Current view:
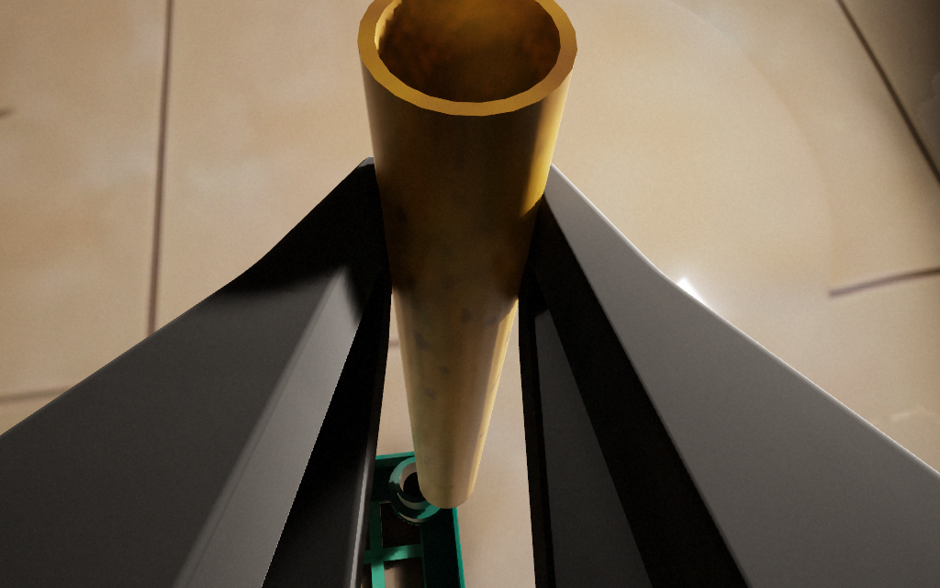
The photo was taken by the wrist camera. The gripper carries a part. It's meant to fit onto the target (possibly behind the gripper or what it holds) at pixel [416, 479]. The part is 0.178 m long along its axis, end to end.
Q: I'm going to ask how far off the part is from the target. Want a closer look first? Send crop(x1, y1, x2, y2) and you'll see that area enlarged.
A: crop(340, 380, 540, 580)
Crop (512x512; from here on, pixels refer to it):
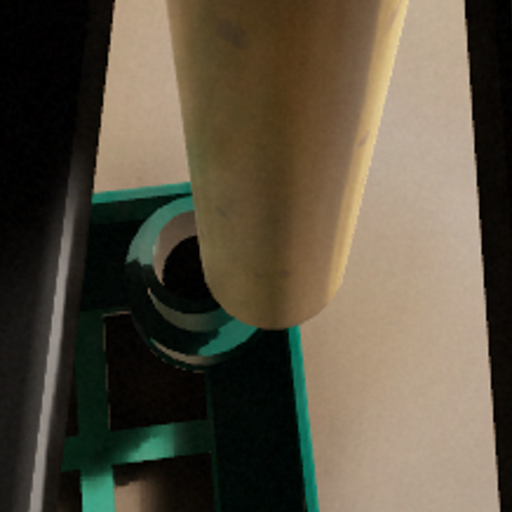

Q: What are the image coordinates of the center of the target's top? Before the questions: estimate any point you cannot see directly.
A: (196, 254)

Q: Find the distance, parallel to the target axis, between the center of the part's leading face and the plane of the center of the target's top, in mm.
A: Hard to tell from nearly end-on: about 0 to 16 mm. A side view would help.

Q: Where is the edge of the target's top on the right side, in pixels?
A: (253, 255)

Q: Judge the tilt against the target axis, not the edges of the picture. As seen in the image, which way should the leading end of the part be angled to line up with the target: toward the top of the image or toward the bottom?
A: top

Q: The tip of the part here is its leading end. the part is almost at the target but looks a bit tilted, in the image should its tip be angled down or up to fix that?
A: its tip should be angled up.

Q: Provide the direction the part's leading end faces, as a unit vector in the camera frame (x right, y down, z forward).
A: [-0.04, 0.49, 0.87]

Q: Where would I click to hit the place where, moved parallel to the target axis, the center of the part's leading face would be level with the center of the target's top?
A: (273, 257)

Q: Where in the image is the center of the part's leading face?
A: (274, 253)

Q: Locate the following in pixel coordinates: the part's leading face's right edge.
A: (346, 253)

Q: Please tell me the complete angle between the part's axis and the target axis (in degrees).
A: 5
